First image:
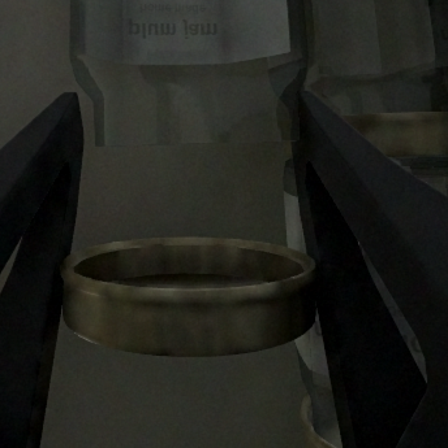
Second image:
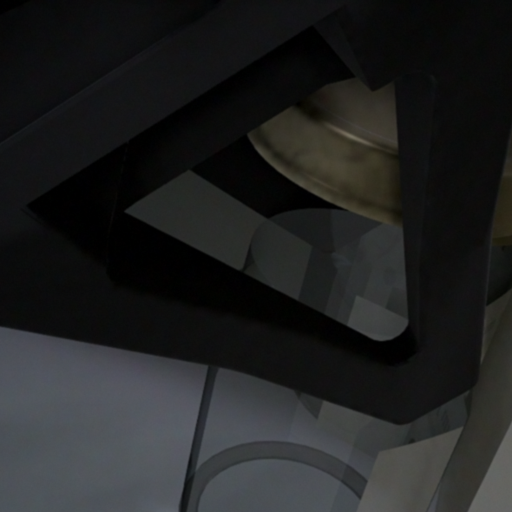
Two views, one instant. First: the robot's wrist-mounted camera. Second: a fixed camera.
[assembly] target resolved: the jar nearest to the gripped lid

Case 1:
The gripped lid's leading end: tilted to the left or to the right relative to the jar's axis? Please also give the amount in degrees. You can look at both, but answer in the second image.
Left, 1 deg
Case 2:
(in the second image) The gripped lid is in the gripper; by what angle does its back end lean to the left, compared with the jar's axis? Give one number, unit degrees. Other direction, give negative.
-1
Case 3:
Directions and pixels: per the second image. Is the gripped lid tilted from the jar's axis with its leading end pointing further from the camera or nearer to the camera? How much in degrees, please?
Further, 1 deg
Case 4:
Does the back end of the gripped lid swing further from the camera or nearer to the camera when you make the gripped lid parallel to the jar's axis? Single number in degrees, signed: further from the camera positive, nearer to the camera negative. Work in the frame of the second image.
1
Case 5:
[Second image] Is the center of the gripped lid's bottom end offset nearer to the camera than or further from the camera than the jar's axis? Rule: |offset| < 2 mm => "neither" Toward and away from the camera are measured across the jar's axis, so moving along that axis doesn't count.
Nearer
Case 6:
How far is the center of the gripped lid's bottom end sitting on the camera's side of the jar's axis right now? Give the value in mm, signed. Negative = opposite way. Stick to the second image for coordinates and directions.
3.2
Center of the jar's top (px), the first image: [196, 144]
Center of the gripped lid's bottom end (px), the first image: [187, 257]
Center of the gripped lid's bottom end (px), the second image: [397, 157]
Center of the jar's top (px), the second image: [369, 266]
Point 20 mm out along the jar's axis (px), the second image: [403, 159]
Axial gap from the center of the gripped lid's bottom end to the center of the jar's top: 21.2 mm
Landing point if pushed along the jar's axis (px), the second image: [360, 273]
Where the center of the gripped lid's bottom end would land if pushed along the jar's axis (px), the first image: [184, 144]
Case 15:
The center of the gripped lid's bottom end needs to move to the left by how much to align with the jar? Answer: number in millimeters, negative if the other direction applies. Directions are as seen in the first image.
-2.4
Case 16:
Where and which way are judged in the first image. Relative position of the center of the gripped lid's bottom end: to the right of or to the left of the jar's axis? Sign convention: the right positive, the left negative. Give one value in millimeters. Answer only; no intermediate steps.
-2.4
